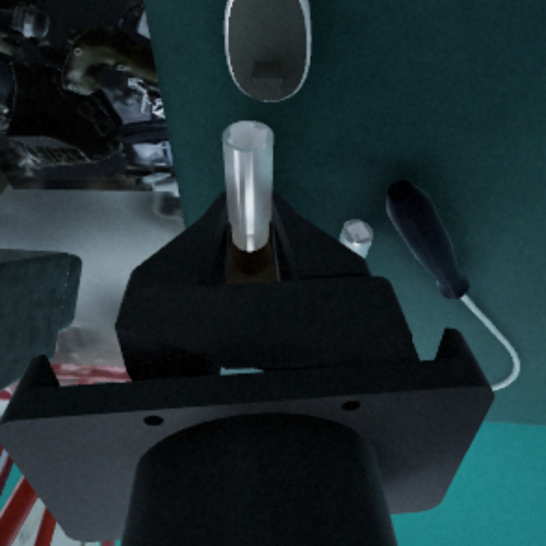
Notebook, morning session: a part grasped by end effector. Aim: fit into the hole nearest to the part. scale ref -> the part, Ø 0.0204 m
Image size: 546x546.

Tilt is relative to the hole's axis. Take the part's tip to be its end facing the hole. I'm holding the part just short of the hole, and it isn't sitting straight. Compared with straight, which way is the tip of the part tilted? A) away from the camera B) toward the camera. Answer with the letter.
B
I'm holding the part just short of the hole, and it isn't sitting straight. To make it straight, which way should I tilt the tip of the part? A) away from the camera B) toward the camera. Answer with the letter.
A
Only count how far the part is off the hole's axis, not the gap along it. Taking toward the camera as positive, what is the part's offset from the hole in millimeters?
-8.3 mm
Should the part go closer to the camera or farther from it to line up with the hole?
Closer
